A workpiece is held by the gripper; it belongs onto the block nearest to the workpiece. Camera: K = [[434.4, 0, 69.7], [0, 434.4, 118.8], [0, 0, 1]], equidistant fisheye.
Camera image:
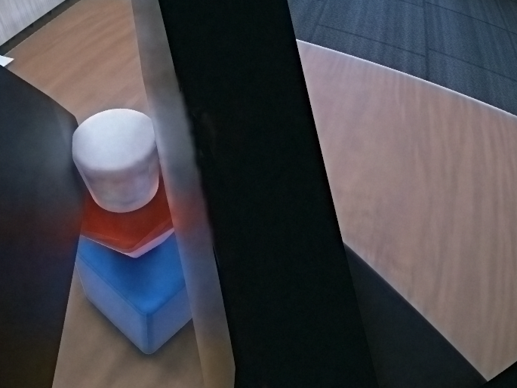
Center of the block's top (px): (151, 237)
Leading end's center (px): (135, 230)
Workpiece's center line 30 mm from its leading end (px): (114, 144)
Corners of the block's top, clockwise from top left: (65, 240), (153, 173), (236, 231), (146, 317)
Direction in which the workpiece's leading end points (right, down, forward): [0.24, 0.73, 0.63]
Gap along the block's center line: 1 mm
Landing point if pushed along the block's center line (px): (135, 233)

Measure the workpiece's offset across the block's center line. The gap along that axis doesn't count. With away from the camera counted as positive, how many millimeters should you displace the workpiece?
-2 mm

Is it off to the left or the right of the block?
left

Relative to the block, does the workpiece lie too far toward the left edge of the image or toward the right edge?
It lies too far toward the left edge.

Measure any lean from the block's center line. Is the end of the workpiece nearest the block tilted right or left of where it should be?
right

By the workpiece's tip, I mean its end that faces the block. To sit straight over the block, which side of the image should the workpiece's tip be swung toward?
Left

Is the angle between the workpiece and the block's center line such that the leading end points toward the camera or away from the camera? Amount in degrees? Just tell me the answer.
0 degrees
